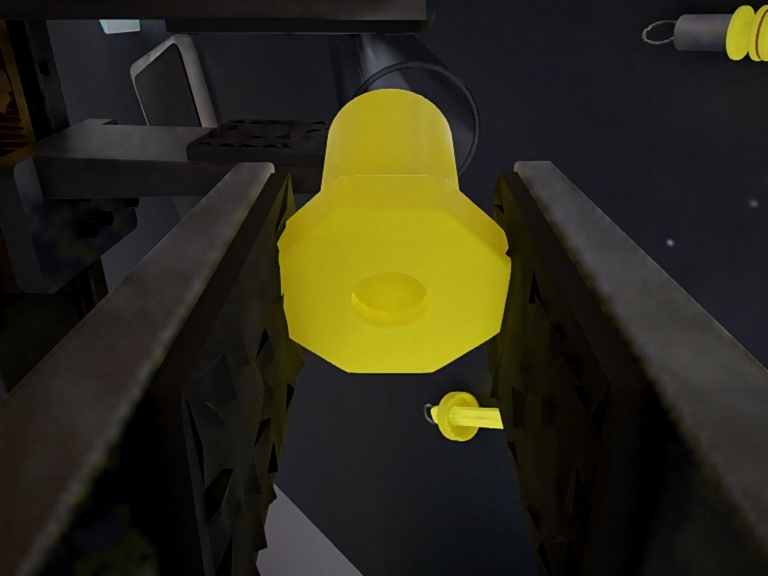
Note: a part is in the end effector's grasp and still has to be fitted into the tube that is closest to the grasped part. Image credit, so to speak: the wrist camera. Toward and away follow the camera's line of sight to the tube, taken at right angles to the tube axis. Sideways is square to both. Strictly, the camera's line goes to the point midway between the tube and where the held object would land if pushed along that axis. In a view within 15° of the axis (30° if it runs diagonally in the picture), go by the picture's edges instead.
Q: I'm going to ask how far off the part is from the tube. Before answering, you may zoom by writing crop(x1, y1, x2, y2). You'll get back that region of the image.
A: crop(180, 0, 570, 390)
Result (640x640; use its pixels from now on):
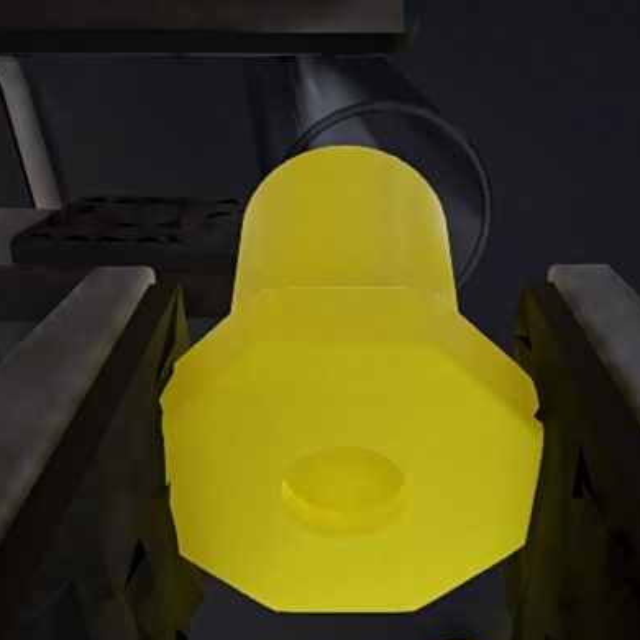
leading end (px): (344, 236)
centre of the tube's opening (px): (381, 220)
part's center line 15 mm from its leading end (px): (344, 355)
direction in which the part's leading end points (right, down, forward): [0.01, -0.70, 0.71]
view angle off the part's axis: 33°
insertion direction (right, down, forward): [-0.10, -0.46, 0.88]
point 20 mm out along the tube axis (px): (421, 297)
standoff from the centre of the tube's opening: 4.3 mm
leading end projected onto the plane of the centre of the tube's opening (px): (338, 222)
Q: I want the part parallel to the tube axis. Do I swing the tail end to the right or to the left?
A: right
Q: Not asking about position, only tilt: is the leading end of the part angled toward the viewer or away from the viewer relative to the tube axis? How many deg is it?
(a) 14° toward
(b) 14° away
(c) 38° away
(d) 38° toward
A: a
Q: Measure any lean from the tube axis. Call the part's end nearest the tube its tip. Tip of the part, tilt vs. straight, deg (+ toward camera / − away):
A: 14°
